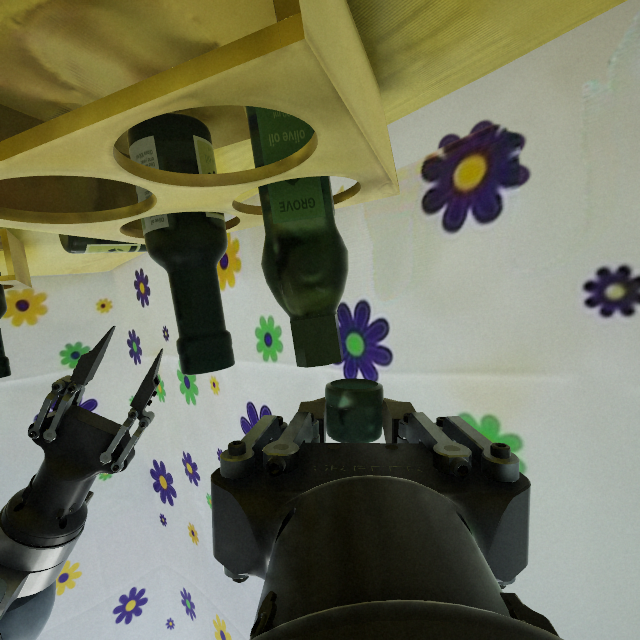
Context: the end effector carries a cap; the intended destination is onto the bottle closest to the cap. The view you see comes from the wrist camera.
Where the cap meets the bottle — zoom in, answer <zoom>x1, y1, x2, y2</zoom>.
<zoom>250, 300, 450, 500</zoom>
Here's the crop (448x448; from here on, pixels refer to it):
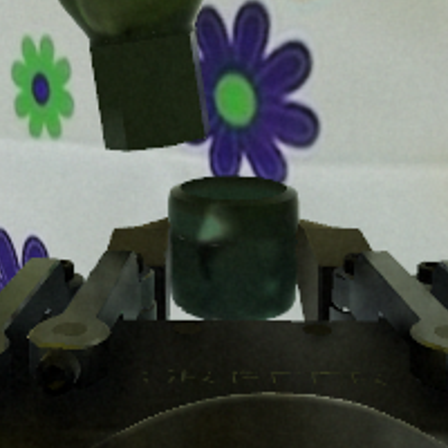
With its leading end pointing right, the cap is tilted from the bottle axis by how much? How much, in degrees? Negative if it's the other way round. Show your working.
Leading end at [233, 186]
20 mm back along its center line: [233, 267]
If it were straight, that would be at [245, 267]
The difference has a component of 11.7 px left
At about 4.09 px/mm, that's 11.7 / 4.09 = 2.9 mm
Its rear end leans asin(2.9 / 20) = 8° that way, so its leading end points right
=> 8
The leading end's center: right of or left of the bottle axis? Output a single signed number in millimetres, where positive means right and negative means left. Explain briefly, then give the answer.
Leading end at [233, 186], bottle at [158, 139]
Gap along the axis ≈ 13.9 mm
Pushed straight on, it lands at [224, 130]
Its miss has a component of 66.9 px right
Scale that way ≈ 4.11 px/mm
Offset = 66.9 / 4.11 = 16.3 mm
=> 16.3
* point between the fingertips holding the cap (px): [230, 228]
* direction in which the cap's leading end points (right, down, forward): [-0.01, -1.00, -0.07]
